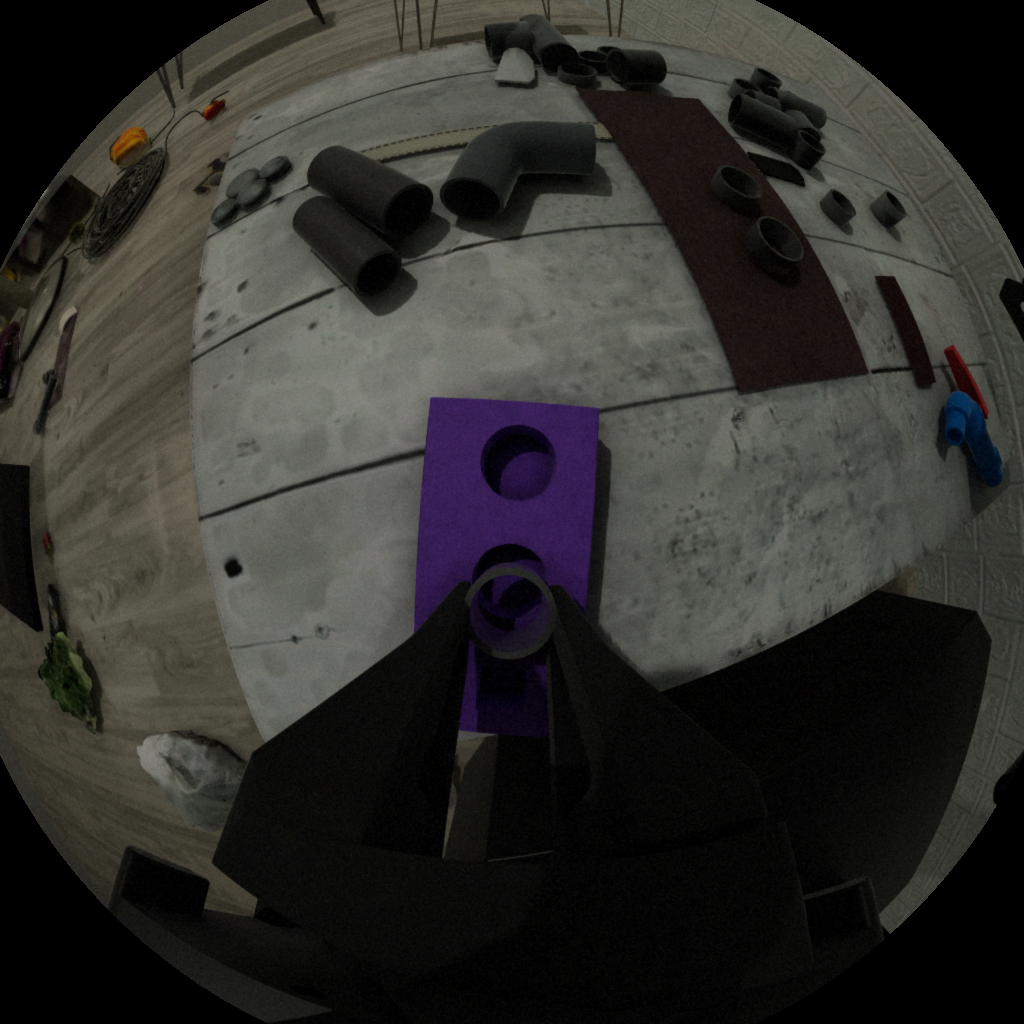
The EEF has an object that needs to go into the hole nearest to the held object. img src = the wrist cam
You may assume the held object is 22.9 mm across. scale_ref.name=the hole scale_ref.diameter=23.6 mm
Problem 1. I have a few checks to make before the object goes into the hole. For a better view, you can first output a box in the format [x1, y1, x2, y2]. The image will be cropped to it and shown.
[410, 450, 590, 630]
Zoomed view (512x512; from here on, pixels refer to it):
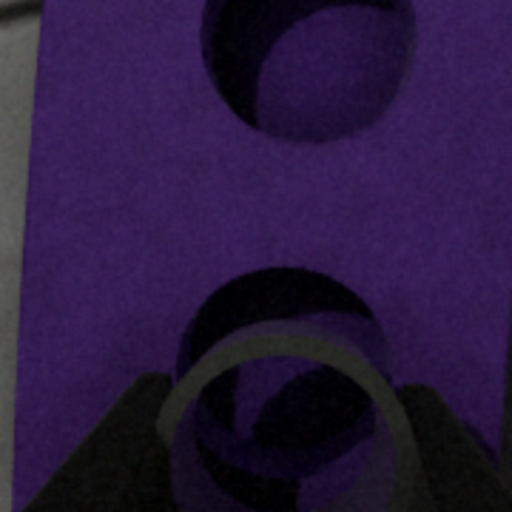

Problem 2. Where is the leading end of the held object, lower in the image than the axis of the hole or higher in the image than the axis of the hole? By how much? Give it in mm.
5.1 mm lower

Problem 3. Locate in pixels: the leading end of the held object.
(284, 426)

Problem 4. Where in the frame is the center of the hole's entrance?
(283, 374)

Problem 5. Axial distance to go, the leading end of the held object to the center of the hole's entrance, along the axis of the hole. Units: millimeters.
Hard to tell from nearly end-on: probably 0 to 11 mm. A side view would settle it.

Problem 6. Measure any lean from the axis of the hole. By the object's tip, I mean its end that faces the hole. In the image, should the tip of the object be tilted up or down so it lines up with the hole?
up

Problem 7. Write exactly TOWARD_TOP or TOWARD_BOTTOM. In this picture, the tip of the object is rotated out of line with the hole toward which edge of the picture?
TOWARD_BOTTOM

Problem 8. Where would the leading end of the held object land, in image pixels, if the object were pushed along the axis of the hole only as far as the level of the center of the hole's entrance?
(285, 419)
